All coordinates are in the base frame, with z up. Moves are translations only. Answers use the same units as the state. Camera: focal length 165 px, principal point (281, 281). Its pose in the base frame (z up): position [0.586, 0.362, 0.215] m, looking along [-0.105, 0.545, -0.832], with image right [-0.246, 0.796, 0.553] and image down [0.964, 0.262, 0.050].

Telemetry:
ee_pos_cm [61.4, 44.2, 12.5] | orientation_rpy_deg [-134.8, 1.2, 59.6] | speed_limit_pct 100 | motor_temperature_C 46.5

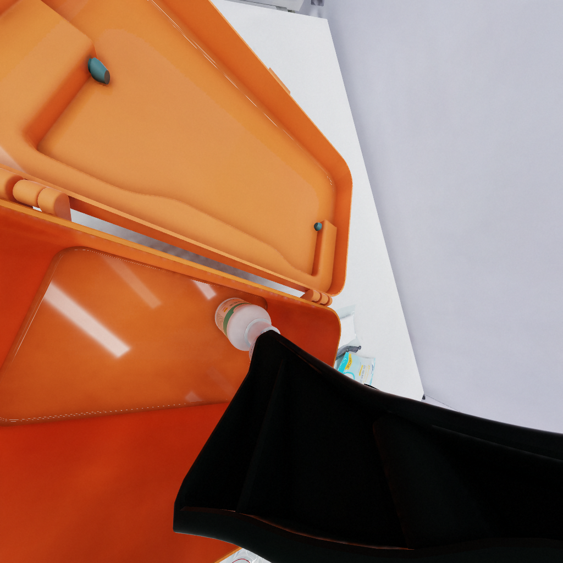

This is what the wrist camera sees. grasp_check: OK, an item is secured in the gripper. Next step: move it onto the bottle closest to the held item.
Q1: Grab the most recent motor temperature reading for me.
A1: 46.5 C
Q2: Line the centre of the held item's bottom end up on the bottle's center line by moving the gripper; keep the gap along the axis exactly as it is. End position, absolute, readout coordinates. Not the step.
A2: [61.0, 44.6, 12.5]
